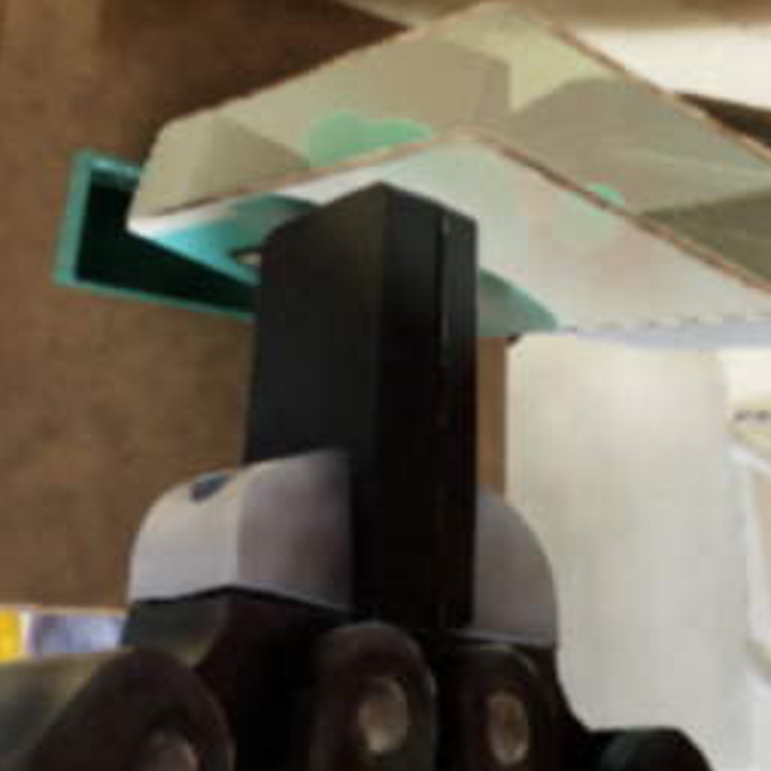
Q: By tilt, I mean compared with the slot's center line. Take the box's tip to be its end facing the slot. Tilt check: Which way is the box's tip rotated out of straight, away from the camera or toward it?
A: The tip is rotated 6° away from the camera.
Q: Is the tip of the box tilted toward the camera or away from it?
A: away
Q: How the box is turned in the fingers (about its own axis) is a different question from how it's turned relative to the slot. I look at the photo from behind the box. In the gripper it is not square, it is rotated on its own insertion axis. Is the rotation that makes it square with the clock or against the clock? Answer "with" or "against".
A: against
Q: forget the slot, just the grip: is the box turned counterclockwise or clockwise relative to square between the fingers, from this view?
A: clockwise
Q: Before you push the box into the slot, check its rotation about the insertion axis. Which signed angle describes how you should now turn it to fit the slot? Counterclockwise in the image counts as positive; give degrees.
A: +12°
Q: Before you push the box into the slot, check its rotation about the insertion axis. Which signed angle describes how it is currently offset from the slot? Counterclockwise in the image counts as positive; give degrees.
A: -12°
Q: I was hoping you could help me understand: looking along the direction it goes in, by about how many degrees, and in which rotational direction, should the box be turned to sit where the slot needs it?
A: 12° counterclockwise
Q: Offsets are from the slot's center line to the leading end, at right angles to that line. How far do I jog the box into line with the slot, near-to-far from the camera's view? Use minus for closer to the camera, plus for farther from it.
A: -4.6 mm
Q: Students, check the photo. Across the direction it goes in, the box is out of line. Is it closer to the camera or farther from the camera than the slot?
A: Farther
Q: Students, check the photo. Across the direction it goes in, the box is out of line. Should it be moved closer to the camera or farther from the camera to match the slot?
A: Closer
